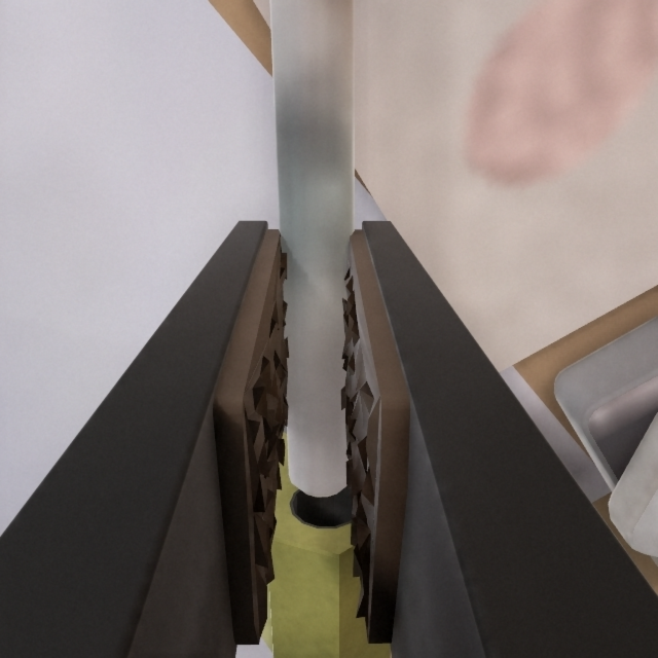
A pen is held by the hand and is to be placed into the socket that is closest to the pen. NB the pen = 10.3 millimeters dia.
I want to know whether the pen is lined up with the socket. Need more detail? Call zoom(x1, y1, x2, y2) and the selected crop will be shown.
zoom(120, 250, 430, 560)
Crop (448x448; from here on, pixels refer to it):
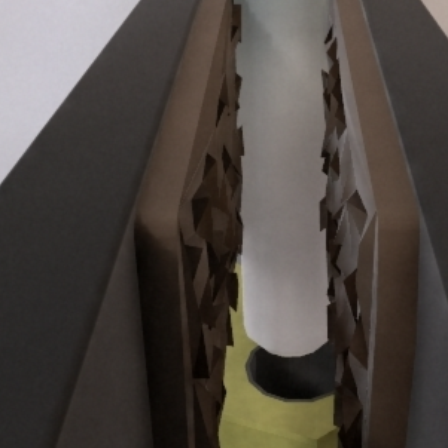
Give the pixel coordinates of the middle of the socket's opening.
(299, 365)
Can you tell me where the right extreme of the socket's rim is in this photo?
(348, 364)
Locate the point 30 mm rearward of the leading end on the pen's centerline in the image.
(286, 72)
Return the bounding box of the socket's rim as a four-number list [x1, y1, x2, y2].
[250, 335, 348, 399]
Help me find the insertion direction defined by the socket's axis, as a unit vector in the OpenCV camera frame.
[0.01, 0.93, 0.37]
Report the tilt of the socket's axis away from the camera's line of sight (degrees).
51°
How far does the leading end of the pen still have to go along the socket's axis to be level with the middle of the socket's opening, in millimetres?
3.5 mm
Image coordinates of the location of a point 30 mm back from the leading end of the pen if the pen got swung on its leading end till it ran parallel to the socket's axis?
(288, 79)
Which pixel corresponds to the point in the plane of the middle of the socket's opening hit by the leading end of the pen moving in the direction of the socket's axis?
(292, 366)
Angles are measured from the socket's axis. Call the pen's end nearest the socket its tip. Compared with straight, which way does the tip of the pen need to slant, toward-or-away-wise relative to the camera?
Away from the camera
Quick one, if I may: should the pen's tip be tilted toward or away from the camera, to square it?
Away
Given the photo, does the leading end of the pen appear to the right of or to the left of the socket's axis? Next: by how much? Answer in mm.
Left, 0.8 mm
